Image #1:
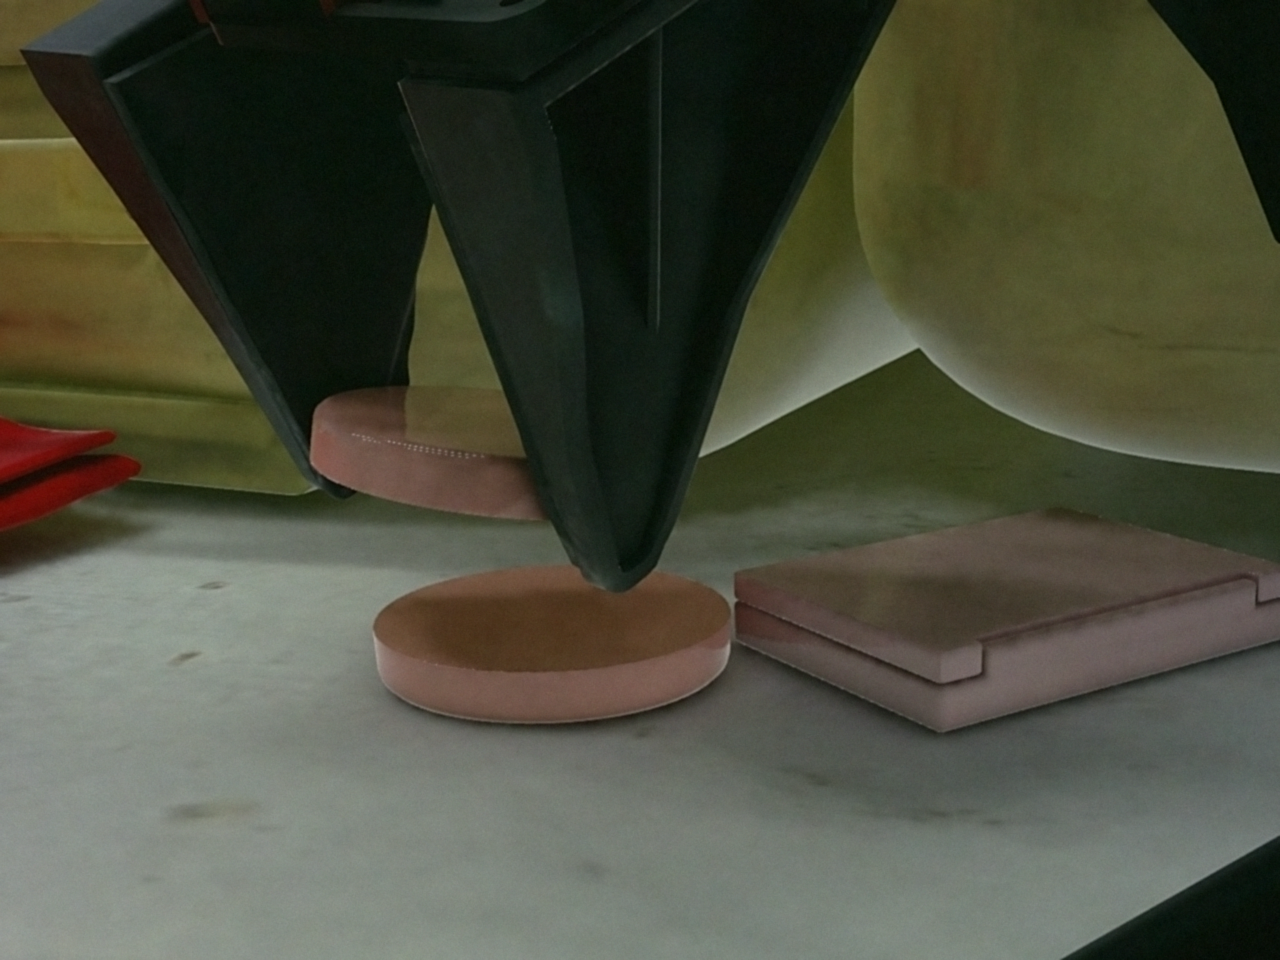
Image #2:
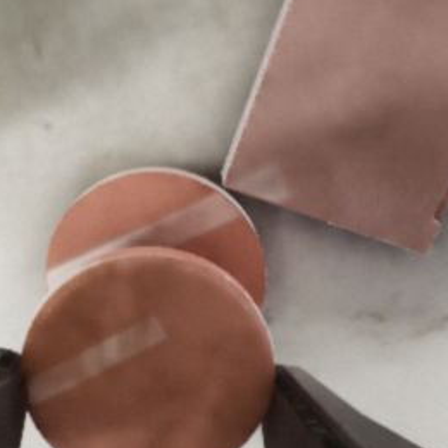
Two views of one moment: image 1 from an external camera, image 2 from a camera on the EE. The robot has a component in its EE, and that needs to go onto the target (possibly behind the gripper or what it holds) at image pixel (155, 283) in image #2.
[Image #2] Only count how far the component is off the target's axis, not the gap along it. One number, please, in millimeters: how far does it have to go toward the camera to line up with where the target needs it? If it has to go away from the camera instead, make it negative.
+10.0 mm
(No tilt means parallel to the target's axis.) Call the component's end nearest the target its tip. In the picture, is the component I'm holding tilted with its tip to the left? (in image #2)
Yes
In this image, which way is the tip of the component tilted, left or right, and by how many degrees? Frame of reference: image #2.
Left, 5 degrees
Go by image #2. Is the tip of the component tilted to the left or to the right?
The tip is tilted to the left.
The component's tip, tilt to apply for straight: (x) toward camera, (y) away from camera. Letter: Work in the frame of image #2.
x
